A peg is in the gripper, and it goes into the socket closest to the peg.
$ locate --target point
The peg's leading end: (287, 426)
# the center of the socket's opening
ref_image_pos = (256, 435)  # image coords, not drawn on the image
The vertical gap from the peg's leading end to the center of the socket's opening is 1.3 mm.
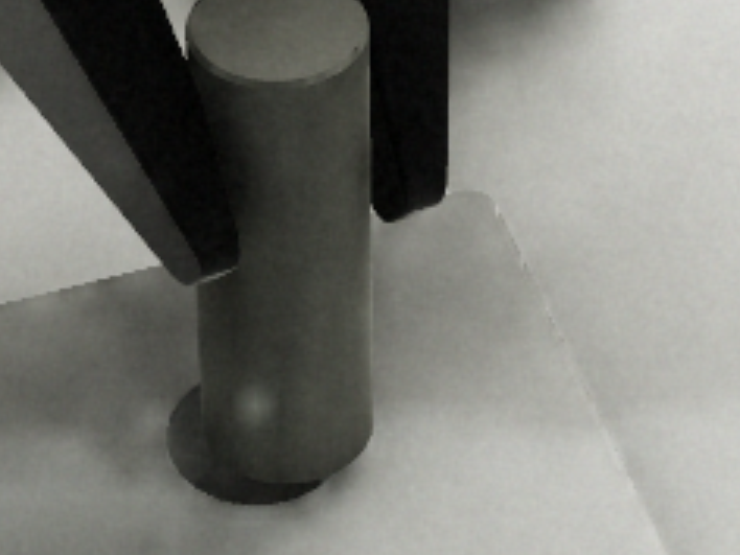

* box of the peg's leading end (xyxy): [201, 366, 373, 487]
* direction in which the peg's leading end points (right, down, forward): [-0.01, 0.72, 0.69]
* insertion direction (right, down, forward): [-0.02, 0.66, 0.75]
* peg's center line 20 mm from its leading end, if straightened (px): (286, 283)
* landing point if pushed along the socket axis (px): (287, 435)
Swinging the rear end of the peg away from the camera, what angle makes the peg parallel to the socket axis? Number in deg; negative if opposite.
-5
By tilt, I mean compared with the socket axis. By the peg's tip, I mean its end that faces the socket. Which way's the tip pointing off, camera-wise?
Toward the camera.
